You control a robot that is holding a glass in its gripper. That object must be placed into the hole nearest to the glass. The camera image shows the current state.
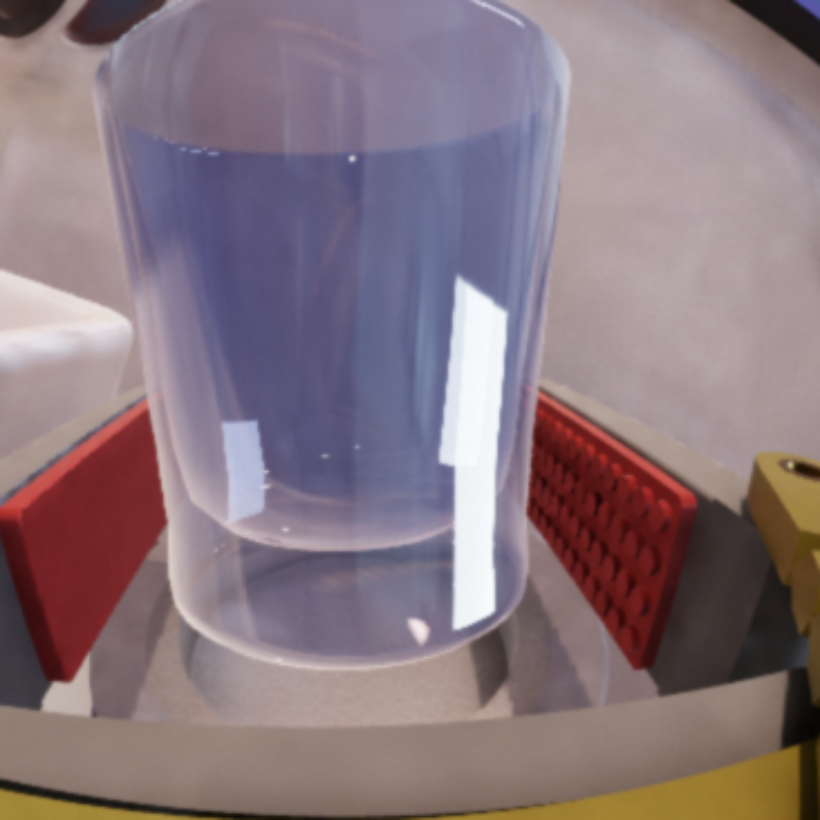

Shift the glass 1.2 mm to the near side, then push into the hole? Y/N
No. Swing the glass's back end 13 degrees to the near side, pivoting on its leading end. Then make that move, and guide it straight in.
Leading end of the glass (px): [348, 574]
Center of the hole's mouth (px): [347, 612]
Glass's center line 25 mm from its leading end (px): [344, 437]
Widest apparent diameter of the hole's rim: 339 px
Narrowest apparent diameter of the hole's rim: 237 px
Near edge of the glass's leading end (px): [351, 676]
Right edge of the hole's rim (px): [513, 604]
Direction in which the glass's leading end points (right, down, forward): [0.03, 0.95, 0.31]
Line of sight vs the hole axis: 47 degrees
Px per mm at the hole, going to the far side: 3.6
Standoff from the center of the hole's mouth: 8.1 mm
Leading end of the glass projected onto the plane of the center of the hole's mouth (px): [349, 607]
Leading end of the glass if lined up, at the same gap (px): [346, 579]
